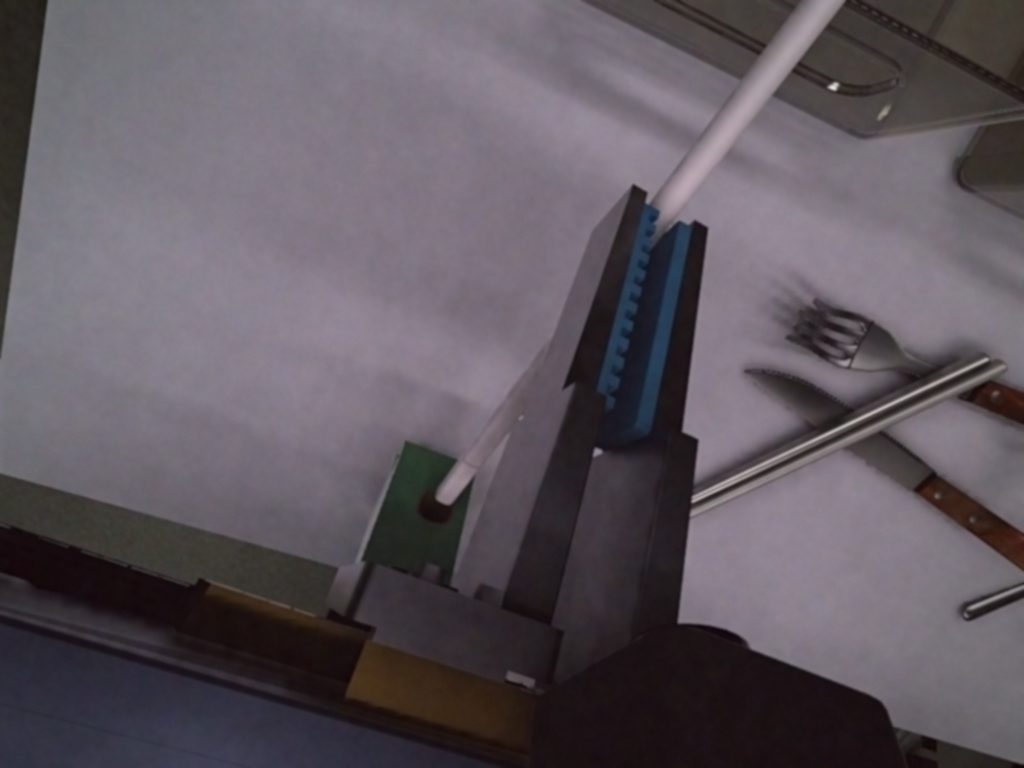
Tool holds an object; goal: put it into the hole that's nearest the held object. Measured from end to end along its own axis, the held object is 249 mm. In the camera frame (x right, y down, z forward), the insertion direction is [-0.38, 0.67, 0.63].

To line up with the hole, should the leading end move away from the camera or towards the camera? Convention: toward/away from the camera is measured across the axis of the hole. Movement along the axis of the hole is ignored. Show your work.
Leading end at (444, 496), hole at (435, 507)
Gap along the axis ≈ 1.6 mm
Pushed straight in, it lands at (442, 498)
Its miss has a component of 11.1 px away from the camera
Scale that way ≈ 2.3 px/mm
Offset = 11.1 / 2.3 = 4.8 mm
=> towards
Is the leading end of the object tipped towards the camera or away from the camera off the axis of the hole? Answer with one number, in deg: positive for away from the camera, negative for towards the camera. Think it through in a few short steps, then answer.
If it were straight, the object would be seen about 37° from end-on
It's seen about 36° from end-on
Its back end leans 37 - 36 = 1° towards the camera, so its leading end points away from the camera
=> 1
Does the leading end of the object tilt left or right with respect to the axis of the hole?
left
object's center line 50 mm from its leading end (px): (505, 416)
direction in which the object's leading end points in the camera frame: [-0.45, 0.62, 0.65]
